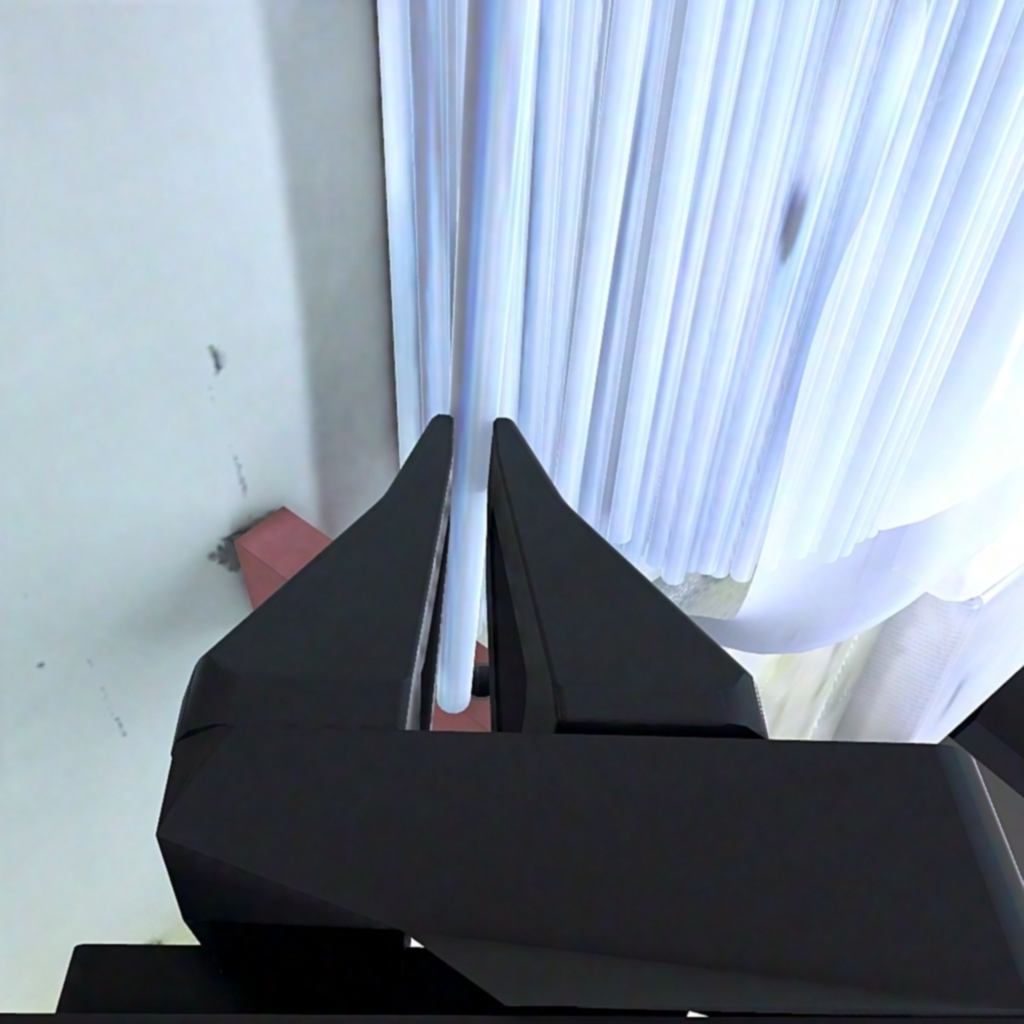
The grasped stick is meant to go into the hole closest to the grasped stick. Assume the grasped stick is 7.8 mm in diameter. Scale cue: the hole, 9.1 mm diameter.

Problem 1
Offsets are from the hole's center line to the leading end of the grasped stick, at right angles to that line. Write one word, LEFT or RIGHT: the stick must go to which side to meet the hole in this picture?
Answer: RIGHT
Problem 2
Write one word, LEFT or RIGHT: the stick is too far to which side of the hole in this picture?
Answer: LEFT
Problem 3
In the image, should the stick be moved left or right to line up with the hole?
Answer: Right
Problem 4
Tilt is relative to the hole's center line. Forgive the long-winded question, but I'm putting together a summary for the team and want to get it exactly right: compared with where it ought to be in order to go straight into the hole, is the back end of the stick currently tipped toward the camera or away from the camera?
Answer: Toward
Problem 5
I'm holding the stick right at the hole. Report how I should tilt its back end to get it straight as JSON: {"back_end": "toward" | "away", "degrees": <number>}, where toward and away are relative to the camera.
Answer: {"back_end": "away", "degrees": 4.7}
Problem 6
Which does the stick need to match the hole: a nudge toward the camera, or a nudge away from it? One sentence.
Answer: It needs a nudge away from the camera.
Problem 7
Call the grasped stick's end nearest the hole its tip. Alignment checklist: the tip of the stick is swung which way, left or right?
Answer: left
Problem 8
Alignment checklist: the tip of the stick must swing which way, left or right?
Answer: right
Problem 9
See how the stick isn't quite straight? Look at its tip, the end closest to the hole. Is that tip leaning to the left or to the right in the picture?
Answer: Left
